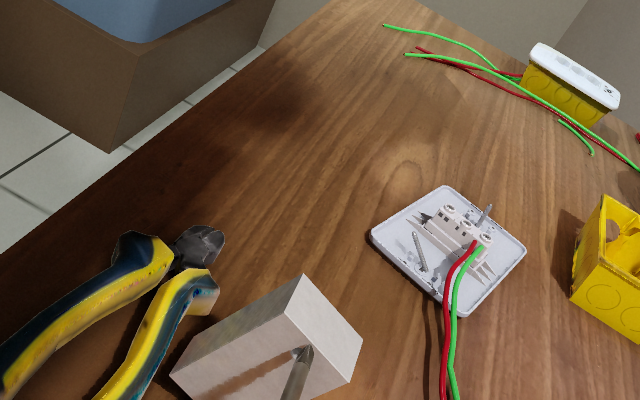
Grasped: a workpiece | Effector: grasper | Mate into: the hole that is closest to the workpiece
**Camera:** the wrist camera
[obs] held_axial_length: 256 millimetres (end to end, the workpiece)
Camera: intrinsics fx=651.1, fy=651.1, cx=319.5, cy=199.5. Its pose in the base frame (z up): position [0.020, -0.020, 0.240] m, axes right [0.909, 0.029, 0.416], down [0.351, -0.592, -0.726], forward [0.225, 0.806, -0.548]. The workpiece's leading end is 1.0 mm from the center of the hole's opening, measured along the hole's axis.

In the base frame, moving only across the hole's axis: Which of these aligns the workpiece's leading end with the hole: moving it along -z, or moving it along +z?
-z

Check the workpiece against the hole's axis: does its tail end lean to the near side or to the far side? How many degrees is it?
10 degrees to the near side

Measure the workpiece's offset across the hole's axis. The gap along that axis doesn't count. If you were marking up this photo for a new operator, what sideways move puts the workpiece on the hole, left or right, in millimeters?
Left, 2 mm

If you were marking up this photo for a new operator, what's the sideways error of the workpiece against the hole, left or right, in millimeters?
Right, 2 mm

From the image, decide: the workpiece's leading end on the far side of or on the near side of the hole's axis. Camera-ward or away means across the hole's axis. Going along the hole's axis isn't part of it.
near side

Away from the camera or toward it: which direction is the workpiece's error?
Toward the camera.

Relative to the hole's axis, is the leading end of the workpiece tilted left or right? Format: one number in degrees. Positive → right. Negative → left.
-1

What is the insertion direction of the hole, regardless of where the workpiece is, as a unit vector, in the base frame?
[0.26, 0.97, 0.00]

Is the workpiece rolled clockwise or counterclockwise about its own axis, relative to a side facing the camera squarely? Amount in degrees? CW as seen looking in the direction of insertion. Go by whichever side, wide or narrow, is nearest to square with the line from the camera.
32 degrees clockwise

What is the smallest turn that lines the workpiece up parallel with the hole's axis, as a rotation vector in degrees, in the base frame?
[9, -3, 0]
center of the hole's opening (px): x=299, y=354
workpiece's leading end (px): x=309, y=344
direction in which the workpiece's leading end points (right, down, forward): [0.19, -0.35, 0.92]
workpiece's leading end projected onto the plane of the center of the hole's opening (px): x=310, y=342
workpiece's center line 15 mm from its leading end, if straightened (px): x=297, y=373
